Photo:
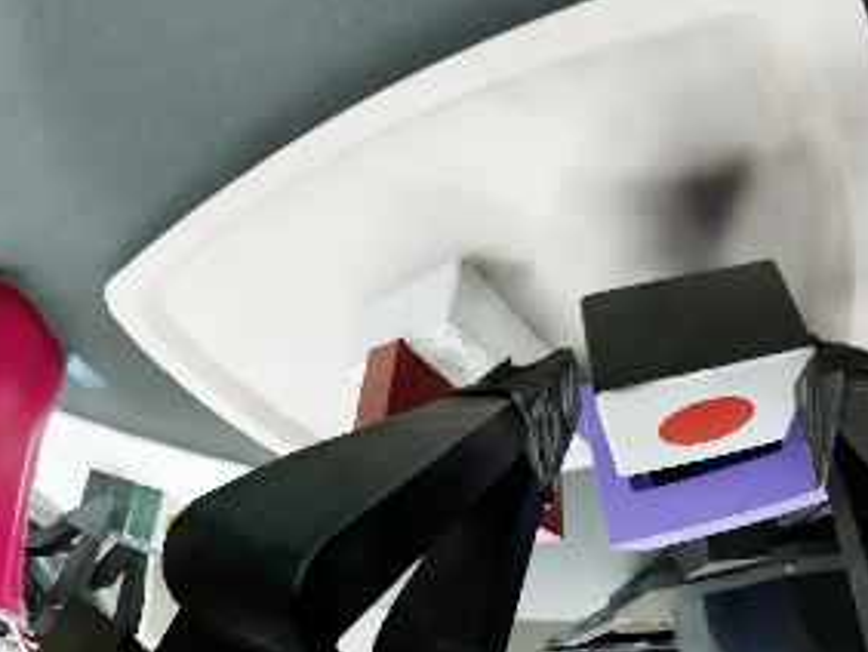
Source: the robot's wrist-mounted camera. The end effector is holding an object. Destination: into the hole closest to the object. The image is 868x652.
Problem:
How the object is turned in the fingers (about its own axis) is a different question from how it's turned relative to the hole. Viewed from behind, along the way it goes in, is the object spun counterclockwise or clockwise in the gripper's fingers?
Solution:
counterclockwise
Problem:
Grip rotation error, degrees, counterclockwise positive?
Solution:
+13°
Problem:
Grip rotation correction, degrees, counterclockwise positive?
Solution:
-13°
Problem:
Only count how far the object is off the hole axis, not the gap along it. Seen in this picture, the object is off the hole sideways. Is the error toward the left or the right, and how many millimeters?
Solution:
Toward the right, 1.9 mm
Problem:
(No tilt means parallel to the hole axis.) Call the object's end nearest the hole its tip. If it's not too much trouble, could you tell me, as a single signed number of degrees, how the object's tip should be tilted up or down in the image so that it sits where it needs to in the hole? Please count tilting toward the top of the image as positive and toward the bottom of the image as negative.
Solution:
+13°
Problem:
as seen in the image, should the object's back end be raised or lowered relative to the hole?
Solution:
it should be lowered.
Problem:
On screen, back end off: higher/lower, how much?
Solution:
Higher, 13°
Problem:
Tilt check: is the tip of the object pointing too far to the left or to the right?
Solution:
left
